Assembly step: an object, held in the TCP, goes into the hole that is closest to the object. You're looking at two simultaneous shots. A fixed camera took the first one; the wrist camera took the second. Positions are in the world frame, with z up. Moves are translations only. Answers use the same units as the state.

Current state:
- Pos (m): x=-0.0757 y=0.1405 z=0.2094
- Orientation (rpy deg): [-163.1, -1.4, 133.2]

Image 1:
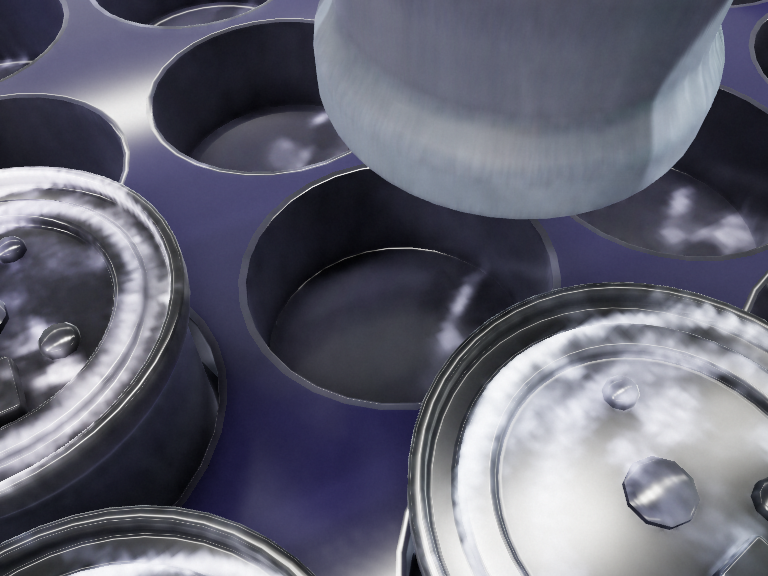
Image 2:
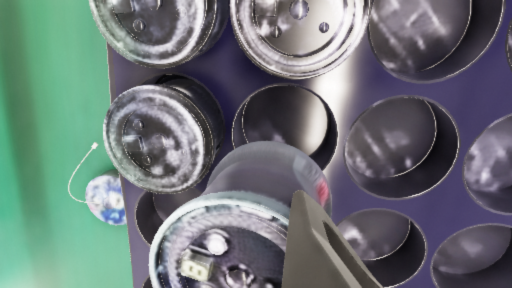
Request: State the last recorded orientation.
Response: [-163.1, -1.4, 133.2]
